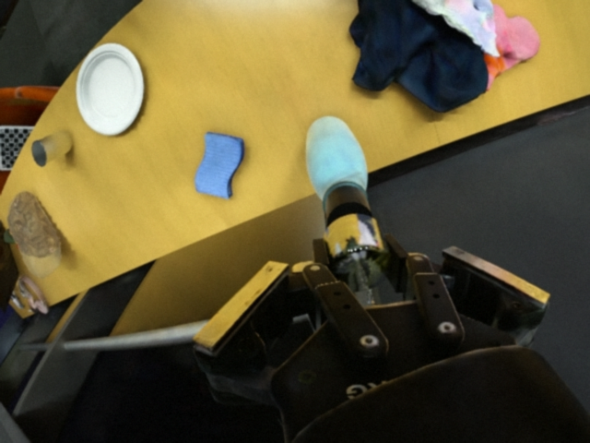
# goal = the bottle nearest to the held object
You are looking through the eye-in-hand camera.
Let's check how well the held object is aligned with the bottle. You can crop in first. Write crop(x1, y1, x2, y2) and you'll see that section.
crop(290, 160, 420, 290)
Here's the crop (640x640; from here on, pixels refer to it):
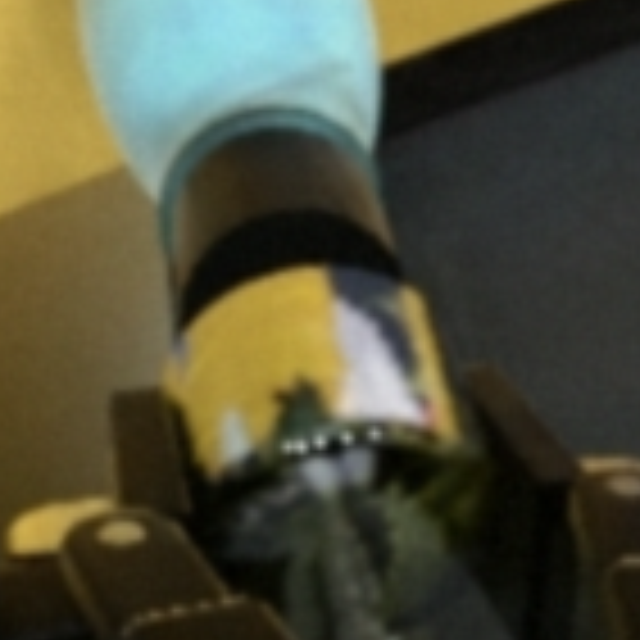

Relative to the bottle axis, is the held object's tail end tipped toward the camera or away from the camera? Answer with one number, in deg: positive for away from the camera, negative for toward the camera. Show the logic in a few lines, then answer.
Leading end at x=309, y=385
30 mm back along its center line: x=344, y=557
If it were straight, that would be at x=341, y=538
The difference has a component of 20.8 px away from the camera
At about 6.38 px/mm, that's 20.8 / 6.38 = 3.3 mm
Its tail end leans asin(3.3 / 30) = 6° that way, so its leading end points toward the camera
So: 6

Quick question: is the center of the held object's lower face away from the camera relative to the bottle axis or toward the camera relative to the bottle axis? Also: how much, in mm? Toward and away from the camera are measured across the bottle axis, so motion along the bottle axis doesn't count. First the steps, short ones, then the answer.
Leading end at x=309, y=385, bottle at x=294, y=311
Gap along the axis ≈ 21.3 mm
Pushed straight on, it lands at x=290, y=300
Its miss has a component of 11.7 px toward the camera
Scale that way ≈ 5.84 px/mm
Offset = 11.7 / 5.84 = 2.0 mm
So: 2.0 mm toward

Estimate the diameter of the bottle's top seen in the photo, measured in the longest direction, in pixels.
229

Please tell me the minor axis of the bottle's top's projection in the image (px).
193

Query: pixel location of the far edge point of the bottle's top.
x=314, y=403

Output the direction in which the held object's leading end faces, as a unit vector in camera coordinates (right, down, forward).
[0.02, -0.61, 0.79]
